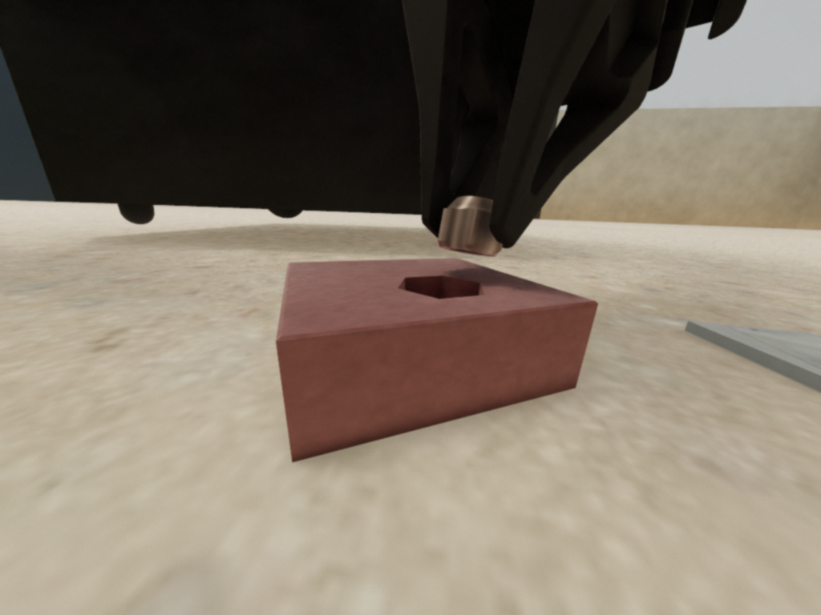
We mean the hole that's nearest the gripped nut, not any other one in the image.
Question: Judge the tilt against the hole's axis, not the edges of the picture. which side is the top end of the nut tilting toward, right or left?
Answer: right
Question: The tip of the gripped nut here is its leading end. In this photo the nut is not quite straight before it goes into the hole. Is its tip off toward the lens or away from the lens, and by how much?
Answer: Toward the lens, 10.4°
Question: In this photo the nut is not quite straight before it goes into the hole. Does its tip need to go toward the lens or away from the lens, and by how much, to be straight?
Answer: Away from the lens, 10.4°
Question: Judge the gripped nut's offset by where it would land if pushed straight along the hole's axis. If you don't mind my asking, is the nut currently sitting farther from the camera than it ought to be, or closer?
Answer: farther
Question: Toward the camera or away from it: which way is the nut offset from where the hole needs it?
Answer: Away
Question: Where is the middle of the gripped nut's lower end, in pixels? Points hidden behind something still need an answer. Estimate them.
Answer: [466, 251]
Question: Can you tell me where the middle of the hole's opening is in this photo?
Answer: [441, 285]
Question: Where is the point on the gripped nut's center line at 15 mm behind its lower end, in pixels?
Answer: [476, 203]
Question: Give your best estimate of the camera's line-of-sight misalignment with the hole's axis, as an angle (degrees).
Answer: 76.0°
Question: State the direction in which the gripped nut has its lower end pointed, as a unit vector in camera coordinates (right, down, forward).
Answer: [-0.17, 0.97, 0.17]
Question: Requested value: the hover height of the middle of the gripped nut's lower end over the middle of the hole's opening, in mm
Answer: 8.4 mm
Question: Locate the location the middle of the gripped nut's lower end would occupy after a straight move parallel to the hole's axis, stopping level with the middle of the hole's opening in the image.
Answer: [464, 277]
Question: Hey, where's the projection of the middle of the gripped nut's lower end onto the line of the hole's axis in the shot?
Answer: [443, 256]
